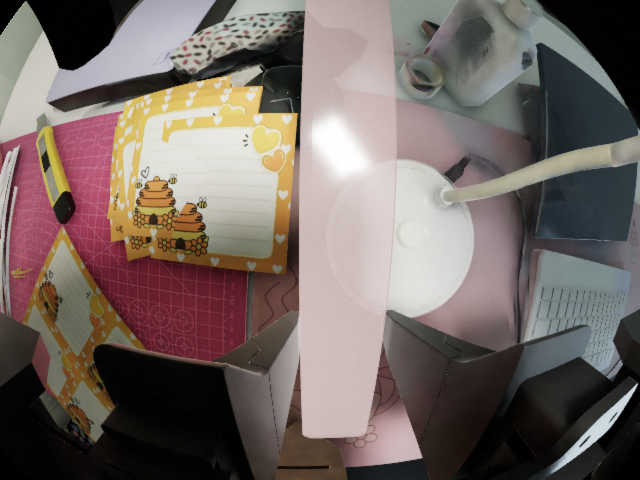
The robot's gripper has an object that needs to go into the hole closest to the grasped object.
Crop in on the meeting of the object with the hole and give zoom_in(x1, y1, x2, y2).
zoom_in(140, 170, 450, 480)
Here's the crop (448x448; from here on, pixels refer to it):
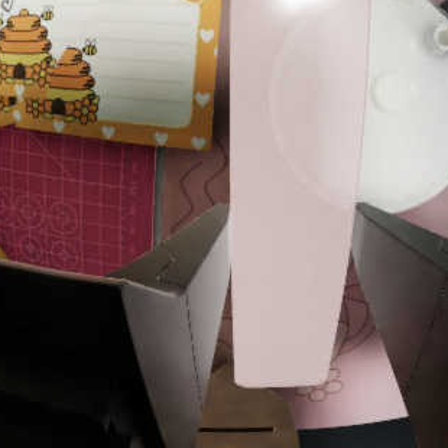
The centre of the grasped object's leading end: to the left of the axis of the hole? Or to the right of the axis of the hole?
Right
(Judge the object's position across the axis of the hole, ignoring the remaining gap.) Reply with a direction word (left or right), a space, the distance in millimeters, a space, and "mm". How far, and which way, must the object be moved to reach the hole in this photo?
left 20 mm
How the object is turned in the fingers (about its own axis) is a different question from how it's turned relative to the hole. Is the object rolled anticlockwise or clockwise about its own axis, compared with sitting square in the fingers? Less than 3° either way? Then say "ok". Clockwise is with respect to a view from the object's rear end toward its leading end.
ok
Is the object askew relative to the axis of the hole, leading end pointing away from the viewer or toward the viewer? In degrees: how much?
12° away
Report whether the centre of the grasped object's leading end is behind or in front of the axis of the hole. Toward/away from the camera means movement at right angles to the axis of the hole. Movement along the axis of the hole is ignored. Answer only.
Behind
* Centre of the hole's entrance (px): (230, 430)
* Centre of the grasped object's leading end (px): (280, 385)
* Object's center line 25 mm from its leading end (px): (284, 345)
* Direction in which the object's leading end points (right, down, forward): [-0.02, 0.98, 0.19]
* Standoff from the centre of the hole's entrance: 26 mm
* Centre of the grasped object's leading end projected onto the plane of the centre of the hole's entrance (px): (278, 426)
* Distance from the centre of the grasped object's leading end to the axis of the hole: 20 mm
